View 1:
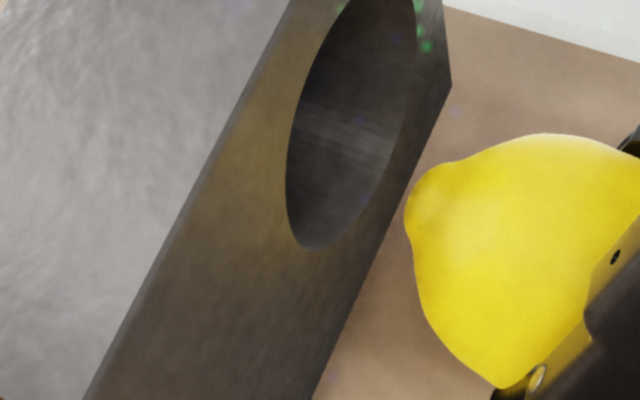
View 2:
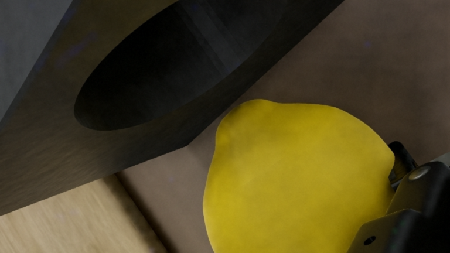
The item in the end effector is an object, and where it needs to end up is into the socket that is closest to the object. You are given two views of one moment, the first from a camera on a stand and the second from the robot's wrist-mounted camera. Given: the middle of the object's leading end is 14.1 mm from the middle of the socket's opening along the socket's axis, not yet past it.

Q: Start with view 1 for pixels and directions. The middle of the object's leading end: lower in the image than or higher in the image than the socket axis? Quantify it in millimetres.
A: 10.6 mm lower

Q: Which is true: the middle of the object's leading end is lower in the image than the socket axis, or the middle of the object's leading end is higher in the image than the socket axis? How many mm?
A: 10.6 mm lower

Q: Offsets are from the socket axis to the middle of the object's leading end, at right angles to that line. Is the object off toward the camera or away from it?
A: away

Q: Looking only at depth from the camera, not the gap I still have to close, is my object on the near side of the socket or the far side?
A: It's on the far side.

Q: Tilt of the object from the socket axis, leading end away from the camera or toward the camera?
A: toward
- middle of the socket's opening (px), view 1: x=359, y=124
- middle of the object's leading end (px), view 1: x=411, y=189
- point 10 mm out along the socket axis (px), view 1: x=397, y=137
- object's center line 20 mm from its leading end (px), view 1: x=482, y=230
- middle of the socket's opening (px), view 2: x=188, y=63
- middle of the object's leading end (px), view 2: x=233, y=107
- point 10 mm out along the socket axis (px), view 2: x=208, y=91
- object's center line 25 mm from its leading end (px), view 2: x=279, y=173
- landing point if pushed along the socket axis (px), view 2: x=208, y=71
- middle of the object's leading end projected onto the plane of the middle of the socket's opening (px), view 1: x=361, y=170
